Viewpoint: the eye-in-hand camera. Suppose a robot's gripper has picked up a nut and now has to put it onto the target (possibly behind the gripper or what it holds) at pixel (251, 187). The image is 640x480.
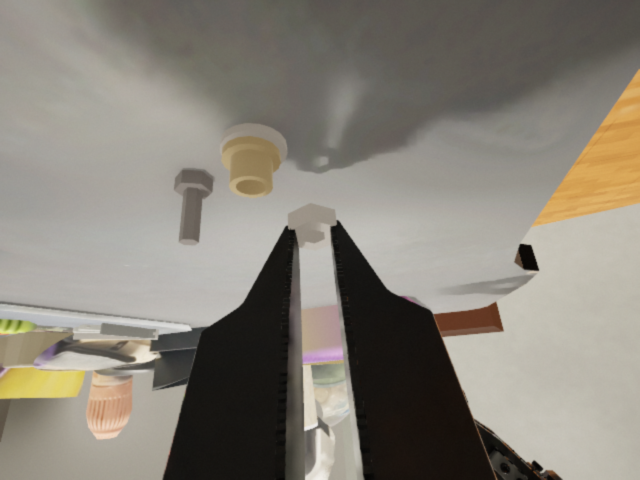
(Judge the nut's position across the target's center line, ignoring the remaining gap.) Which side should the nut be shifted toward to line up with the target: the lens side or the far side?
the lens side
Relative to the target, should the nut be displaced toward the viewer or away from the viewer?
Toward the viewer
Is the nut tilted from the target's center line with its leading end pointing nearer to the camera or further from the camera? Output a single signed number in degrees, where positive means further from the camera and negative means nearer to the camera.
12
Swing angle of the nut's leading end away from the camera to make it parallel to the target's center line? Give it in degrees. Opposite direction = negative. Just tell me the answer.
-12
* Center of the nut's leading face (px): (312, 219)
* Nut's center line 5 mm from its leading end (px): (313, 236)
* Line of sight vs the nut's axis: 53°
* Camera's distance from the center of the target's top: 7.7 cm
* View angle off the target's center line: 60°
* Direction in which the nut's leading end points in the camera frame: [-0.07, -0.84, 0.54]
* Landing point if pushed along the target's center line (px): (311, 197)
